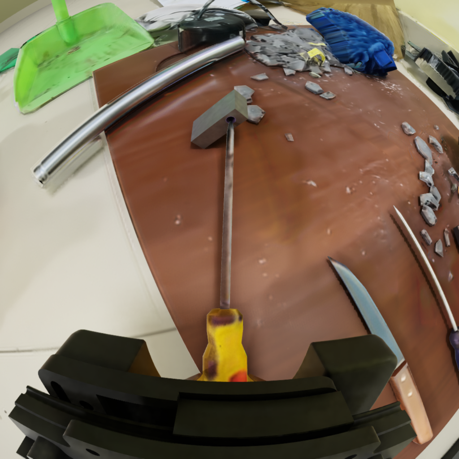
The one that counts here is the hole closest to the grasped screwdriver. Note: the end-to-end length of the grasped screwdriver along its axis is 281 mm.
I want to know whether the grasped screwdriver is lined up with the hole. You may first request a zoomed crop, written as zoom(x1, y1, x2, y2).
zoom(200, 70, 300, 170)
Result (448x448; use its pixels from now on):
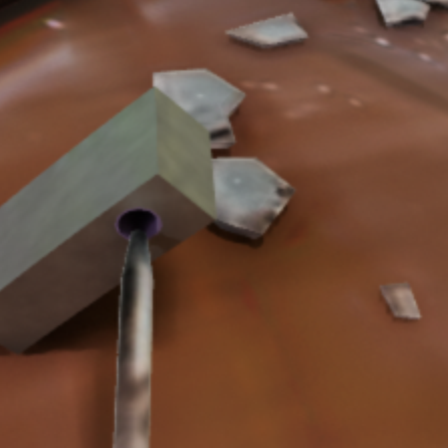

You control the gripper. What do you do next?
Tilt the grasped screwdriver's back end 5° closer to the camera, pivoting on its leading end. Shift the grasped screwdriver 1.8 mm closer to the camera. Then push it straight in.

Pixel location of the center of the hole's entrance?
[138, 224]

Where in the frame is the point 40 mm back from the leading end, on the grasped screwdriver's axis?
[137, 402]

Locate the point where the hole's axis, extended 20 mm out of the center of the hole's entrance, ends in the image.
[139, 296]

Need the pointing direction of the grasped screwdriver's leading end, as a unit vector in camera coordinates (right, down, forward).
[0.00, -0.96, 0.28]

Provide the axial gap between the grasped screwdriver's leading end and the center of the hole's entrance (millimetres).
1.1 mm

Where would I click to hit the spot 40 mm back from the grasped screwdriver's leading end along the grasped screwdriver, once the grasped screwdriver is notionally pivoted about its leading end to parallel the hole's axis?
[140, 390]

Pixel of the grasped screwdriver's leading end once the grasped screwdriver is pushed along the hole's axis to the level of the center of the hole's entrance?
[138, 231]

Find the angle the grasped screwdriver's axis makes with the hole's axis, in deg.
5°
